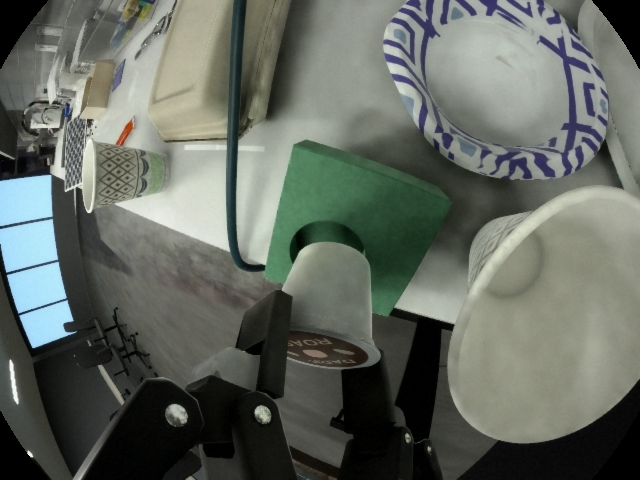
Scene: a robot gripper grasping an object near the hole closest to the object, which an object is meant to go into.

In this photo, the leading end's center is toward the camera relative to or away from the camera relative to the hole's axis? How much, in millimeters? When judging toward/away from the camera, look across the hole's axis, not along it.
4 mm toward
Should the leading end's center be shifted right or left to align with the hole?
left
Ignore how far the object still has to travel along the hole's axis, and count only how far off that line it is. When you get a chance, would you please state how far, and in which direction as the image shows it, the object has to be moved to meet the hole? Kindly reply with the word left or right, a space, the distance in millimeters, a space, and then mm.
left 5 mm
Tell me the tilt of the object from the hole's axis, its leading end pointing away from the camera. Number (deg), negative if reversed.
-19
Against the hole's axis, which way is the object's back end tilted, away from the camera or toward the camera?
away
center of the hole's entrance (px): (326, 255)
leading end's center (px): (333, 267)
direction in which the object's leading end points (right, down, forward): [0.18, -0.71, 0.68]
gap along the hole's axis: 16 mm
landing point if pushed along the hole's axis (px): (336, 251)
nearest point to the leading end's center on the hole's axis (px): (322, 271)
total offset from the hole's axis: 6 mm
